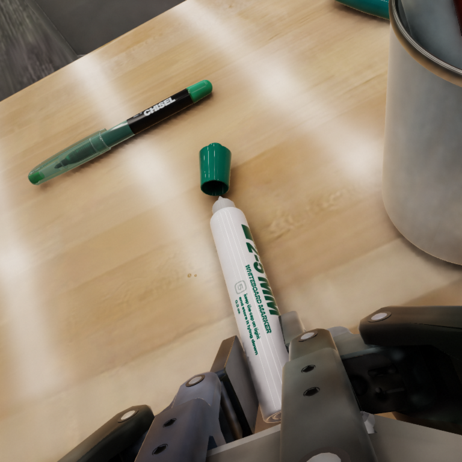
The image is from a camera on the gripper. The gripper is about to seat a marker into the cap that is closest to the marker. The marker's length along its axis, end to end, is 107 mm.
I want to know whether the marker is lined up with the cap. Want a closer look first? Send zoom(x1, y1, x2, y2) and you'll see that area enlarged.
zoom(160, 160, 290, 290)
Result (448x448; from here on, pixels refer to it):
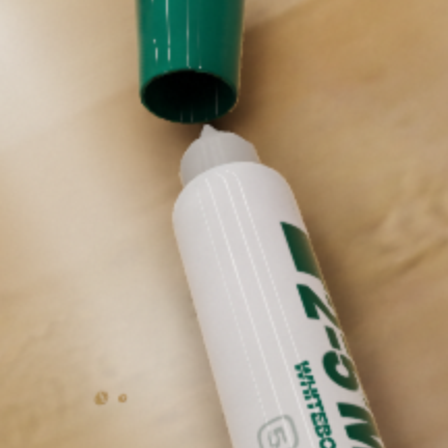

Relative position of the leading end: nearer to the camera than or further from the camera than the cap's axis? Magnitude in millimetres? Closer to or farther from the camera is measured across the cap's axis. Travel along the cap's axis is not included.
0.3 mm further

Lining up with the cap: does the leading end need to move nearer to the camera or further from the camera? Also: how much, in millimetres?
0.3 mm nearer

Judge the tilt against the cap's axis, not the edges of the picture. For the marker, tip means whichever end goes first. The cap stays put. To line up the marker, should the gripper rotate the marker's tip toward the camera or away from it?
Rotate the tip 12° toward the camera.

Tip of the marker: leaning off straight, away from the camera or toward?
Away

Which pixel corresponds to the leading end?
(206, 127)

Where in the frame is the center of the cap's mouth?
(188, 97)

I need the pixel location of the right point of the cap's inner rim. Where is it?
(234, 98)

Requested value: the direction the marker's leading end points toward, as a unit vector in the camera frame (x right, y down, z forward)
[-0.24, -0.75, 0.62]

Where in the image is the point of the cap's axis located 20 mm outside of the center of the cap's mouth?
(187, 212)

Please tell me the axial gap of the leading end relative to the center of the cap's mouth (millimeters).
5.1

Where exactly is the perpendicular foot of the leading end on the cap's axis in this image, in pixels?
(188, 125)

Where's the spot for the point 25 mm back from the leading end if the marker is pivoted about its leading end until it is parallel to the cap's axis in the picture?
(206, 276)

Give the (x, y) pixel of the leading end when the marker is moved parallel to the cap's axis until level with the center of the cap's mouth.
(206, 98)
